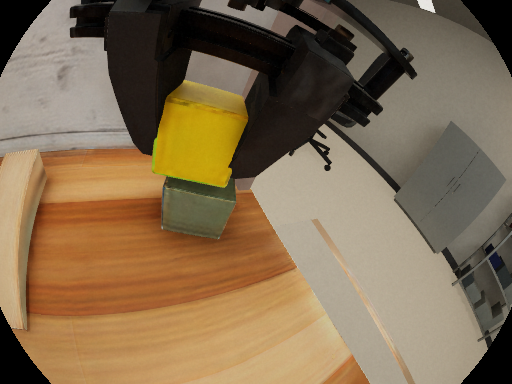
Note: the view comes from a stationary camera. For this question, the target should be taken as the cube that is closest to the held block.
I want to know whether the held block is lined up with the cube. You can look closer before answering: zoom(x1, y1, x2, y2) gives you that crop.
zoom(110, 60, 270, 220)
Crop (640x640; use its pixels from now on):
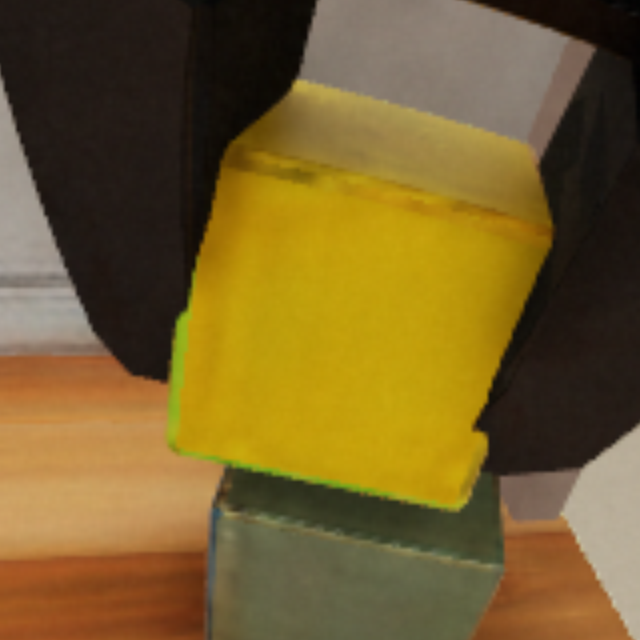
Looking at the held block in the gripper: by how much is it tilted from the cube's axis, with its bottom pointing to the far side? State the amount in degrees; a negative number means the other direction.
-1
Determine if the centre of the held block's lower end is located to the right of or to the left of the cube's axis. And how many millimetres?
6.0 mm left
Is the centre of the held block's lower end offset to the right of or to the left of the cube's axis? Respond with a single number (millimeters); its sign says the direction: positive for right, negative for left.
-6.0
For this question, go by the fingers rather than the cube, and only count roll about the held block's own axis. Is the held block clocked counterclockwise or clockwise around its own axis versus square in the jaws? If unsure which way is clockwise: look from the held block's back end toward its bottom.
Counterclockwise
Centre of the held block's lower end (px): (329, 400)
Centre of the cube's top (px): (374, 445)
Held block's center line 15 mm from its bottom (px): (362, 274)
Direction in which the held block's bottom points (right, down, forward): [-0.38, 0.71, 0.59]
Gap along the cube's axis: 4.7 mm
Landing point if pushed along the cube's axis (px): (321, 435)
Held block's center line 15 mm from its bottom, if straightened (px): (360, 274)
